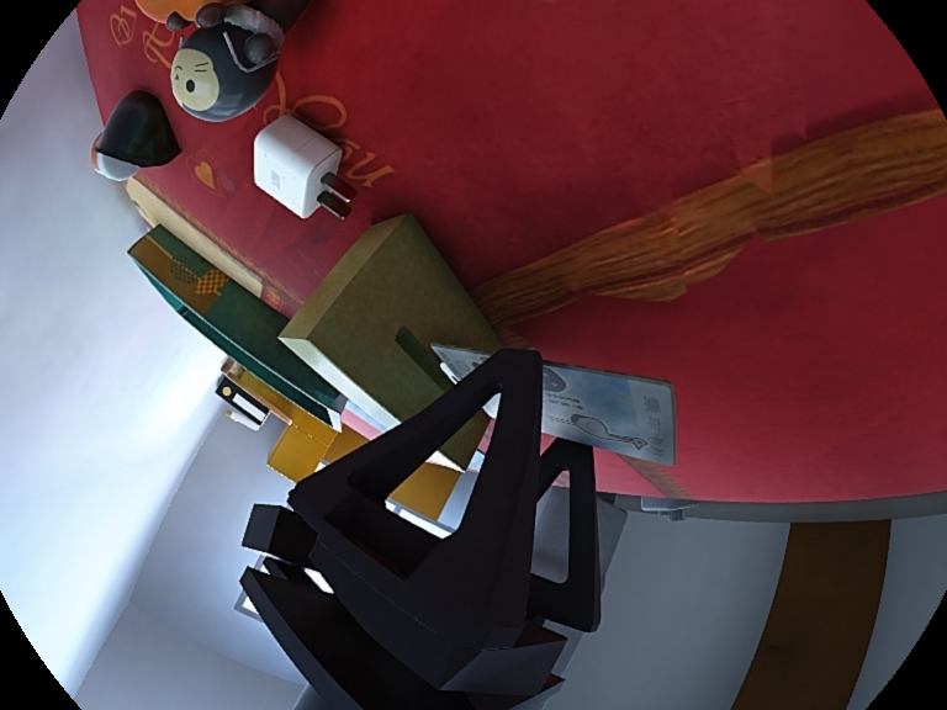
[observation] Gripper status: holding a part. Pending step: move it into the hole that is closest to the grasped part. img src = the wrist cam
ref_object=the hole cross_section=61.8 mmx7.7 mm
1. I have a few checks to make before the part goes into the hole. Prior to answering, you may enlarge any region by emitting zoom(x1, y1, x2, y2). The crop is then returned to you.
zoom(310, 150, 760, 600)
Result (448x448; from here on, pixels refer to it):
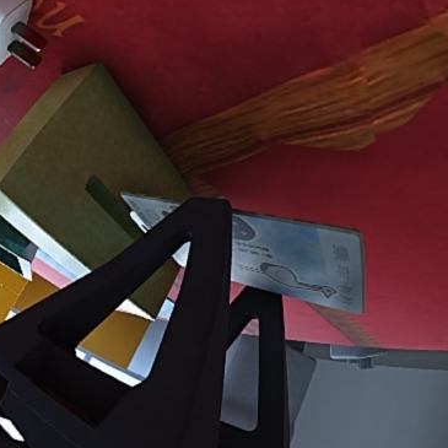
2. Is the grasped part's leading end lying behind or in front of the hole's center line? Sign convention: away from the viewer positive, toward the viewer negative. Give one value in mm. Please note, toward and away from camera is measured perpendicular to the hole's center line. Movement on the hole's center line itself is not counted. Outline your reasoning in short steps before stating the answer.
Leading end at (142, 229), hole at (131, 225)
Gap along the axis ≈ 1.1 mm
Pushed straight in, it lands at (140, 228)
Its miss has a component of 10.1 px away from the viewer
Scale that way ≈ 1.56 px/mm
Offset = 10.1 / 1.56 = 6.5 mm
Answer: 6.5
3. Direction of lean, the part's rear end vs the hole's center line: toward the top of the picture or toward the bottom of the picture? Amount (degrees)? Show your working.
Leading end at (142, 229)
50 mm back along its center line: (240, 252)
If it were straight, that would be at (243, 243)
The difference has a component of 9.3 px toward the bottom of the picture
At about 2.75 px/mm, that's 9.3 / 2.75 = 3.4 mm
Its rear end leans asin(3.4 / 50) = 4° that way, so its leading end points toward the top of the picture
Answer: 4° down
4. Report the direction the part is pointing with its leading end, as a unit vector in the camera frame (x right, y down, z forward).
[-0.74, -0.13, 0.66]
